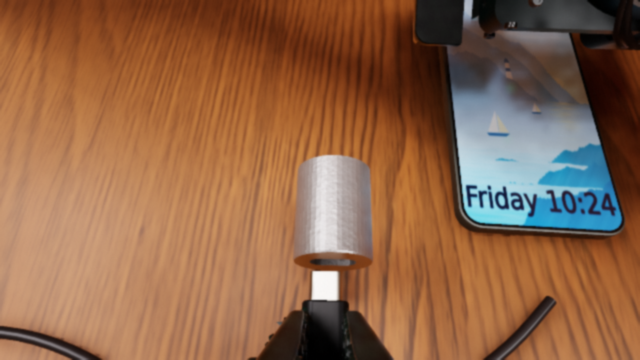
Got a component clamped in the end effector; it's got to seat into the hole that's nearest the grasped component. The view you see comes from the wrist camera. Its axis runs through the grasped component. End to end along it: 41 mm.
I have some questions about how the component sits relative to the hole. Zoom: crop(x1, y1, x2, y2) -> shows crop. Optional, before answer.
crop(250, 210, 400, 360)
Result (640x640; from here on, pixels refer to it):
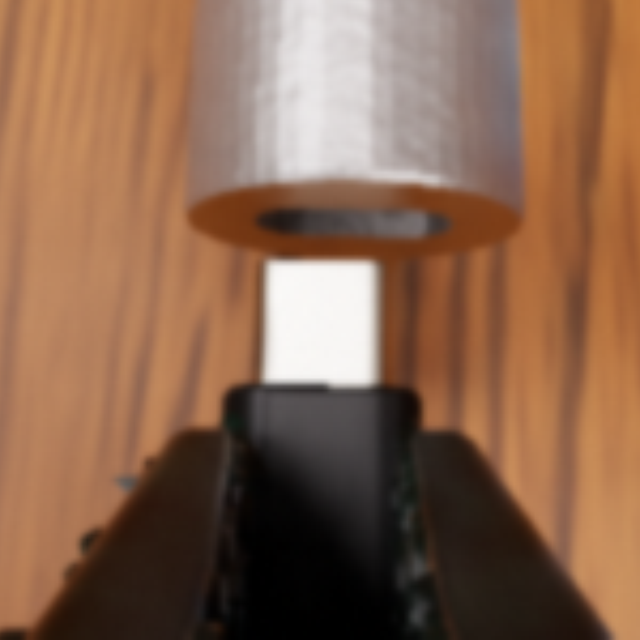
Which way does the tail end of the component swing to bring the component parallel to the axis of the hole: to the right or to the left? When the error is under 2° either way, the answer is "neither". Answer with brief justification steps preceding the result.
Leading end at [323, 263]
20 mm back along its center line: [319, 617]
If it were straight, that would be at [317, 617]
The difference has a component of 2.2 px to the right
At about 17.59 px/mm, that's 2.2 / 17.59 = 0.1 mm
Its tail end leans asin(0.1 / 20) = 0° that way
Answer: neither
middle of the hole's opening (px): [353, 223]
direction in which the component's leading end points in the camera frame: [0.02, -0.92, 0.40]
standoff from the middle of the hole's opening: 3.4 mm
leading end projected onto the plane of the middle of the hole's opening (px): [324, 210]
